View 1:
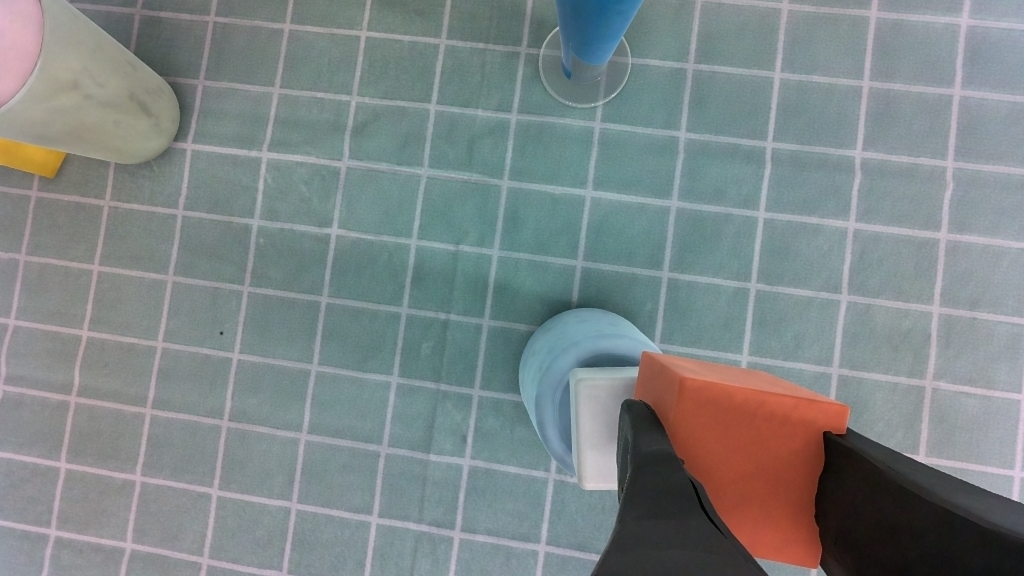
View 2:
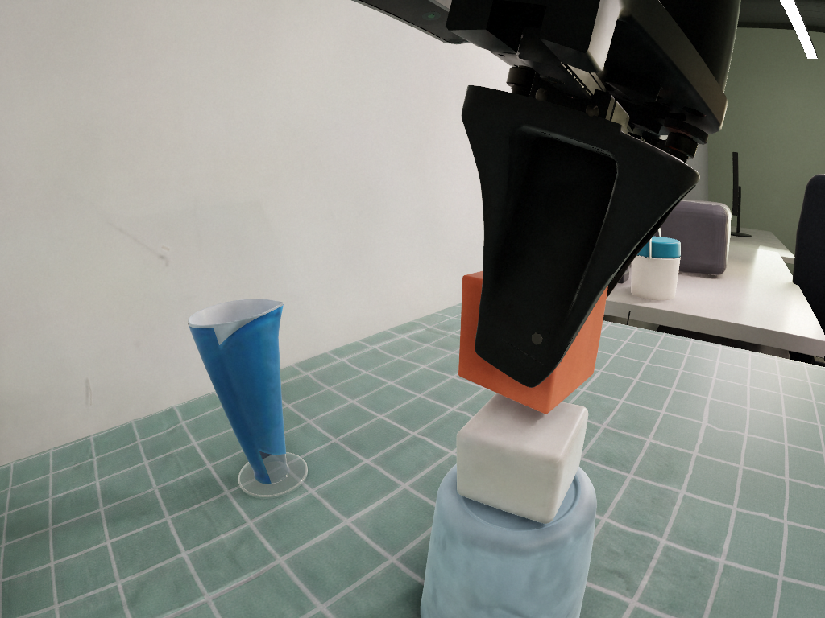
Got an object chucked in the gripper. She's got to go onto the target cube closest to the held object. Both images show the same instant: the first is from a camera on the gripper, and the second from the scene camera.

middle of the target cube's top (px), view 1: (632, 434)
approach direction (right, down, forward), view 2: [0.06, 0.95, 0.29]
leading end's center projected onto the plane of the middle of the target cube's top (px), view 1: (683, 414)
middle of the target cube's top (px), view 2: (526, 418)
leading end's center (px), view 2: (528, 376)
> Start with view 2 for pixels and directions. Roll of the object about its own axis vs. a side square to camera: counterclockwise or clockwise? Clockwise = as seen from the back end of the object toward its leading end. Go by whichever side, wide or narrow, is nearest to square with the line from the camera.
clockwise
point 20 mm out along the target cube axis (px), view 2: (530, 361)
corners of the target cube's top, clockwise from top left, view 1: (576, 380), (684, 378), (689, 490), (580, 491)
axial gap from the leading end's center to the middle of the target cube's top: 6.7 mm
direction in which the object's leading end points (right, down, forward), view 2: [0.00, 0.95, 0.32]
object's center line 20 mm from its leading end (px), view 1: (720, 446)
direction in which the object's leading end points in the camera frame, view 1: [0.05, -0.02, 1.00]
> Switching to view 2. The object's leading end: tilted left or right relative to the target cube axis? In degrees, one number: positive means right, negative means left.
-4
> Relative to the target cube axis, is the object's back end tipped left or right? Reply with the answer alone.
right
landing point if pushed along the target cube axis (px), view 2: (527, 393)
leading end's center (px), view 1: (691, 420)
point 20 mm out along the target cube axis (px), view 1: (648, 456)
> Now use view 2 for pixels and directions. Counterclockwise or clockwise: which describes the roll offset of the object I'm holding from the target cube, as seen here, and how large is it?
Clockwise, 12°.
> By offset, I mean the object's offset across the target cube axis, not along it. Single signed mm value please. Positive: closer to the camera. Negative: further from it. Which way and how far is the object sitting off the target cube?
-16.6
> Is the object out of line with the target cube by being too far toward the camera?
No
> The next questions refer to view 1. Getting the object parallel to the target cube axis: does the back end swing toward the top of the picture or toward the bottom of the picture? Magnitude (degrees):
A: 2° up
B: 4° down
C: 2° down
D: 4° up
D
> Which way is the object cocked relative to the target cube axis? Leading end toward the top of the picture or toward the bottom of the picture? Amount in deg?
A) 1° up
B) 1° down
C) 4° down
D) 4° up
D
